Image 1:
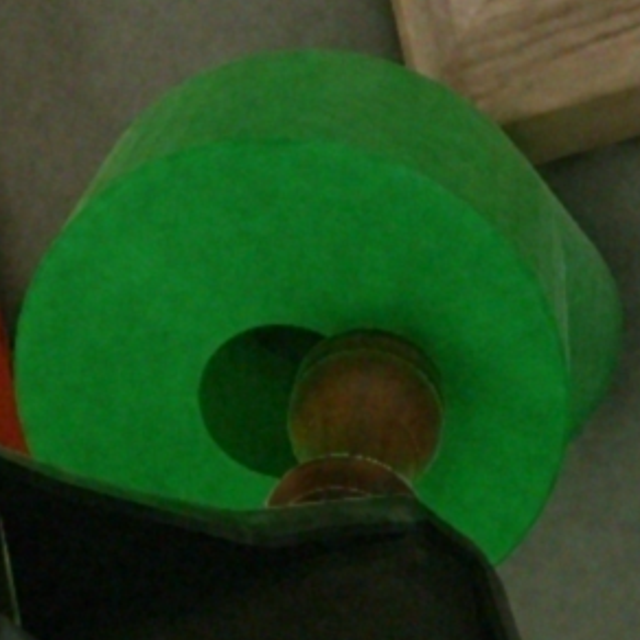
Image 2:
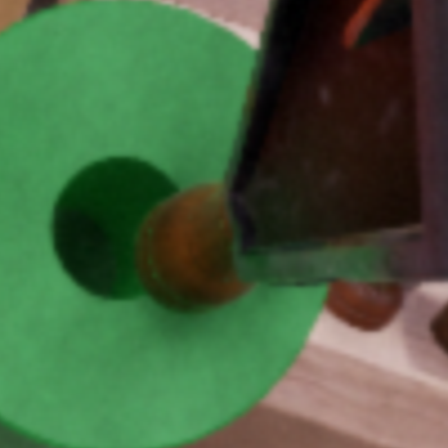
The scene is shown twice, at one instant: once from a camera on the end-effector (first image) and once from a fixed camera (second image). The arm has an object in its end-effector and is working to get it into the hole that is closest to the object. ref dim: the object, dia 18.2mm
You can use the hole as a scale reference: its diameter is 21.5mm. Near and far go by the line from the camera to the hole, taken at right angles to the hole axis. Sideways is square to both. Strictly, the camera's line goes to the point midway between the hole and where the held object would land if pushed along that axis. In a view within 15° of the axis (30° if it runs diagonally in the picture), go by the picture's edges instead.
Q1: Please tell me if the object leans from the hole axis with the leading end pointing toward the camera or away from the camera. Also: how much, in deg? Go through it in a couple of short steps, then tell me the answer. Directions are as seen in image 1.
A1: Leading end at (370, 393)
20 mm back along its center line: (354, 480)
If it were straight, that would be at (355, 481)
The difference has a component of 0.1 px toward the camera
At about 7.83 px/mm, that's 0.1 / 7.83 = 0.0 mm
Its rear end leans asin(0.0 / 20) = 0° that way
Final answer: 0°
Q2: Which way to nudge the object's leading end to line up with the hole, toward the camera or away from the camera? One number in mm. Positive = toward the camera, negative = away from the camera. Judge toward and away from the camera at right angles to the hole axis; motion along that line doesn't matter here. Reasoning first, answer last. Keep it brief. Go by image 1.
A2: Image 1: leading end at (370, 393), hole at (284, 403)
Image 2: leading end at (190, 255), hole at (120, 228)
Let g be the gap along the axis, d the offset away from image 1's camera, and s the offset to the right in image 1
s ≈ 9.9 mm
In image 1 it looks -3.8 mm out along the axis: 0.5 g + 0.87 d - 0.04 s = -3.8
In image 2 it looks 6.6 mm out along the axis: 0.4 g - 0.9 d + 0.15 s = 6.6
Solving: g = 1.7 mm, d = -4.9 mm
Final answer: -4.9
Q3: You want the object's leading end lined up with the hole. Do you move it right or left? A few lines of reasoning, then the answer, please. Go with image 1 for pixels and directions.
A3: Leading end at (370, 393), hole at (284, 403)
Gap along the axis ≈ 1.8 mm
Pushed straight in, it lands at (371, 386)
Its miss has a component of 81.9 px right
Scale that way ≈ 8.24 px/mm
Offset = 81.9 / 8.24 = 9.9 mm
Final answer: left
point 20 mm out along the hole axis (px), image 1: (261, 489)
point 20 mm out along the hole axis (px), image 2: (174, 194)
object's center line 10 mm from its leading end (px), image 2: (219, 240)
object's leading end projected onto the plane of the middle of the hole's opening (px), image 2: (185, 257)
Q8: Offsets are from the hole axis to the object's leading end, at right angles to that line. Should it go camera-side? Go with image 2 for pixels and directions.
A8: Yes.
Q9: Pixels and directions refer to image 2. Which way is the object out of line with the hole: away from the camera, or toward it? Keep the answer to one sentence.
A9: It is out of line away from the camera.
